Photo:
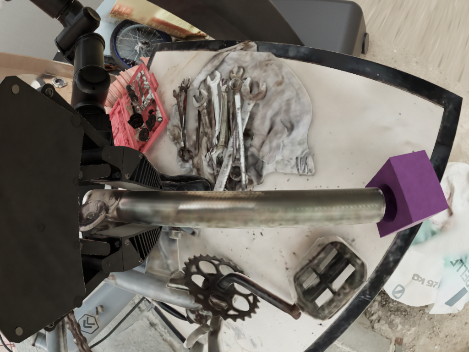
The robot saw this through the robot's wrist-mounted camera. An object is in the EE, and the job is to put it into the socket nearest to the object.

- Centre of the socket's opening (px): (385, 203)
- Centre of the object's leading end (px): (376, 204)
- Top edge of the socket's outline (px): (381, 183)
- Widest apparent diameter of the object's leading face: 35 px
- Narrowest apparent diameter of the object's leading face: 17 px
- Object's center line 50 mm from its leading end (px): (318, 208)
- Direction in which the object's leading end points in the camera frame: [0.99, -0.02, -0.12]
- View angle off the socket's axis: 58°
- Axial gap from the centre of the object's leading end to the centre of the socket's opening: 7.8 mm
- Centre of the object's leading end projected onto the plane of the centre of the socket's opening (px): (384, 202)

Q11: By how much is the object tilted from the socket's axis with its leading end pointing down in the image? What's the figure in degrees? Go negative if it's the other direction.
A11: +9

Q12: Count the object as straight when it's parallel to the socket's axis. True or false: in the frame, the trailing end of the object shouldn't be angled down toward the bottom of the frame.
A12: False
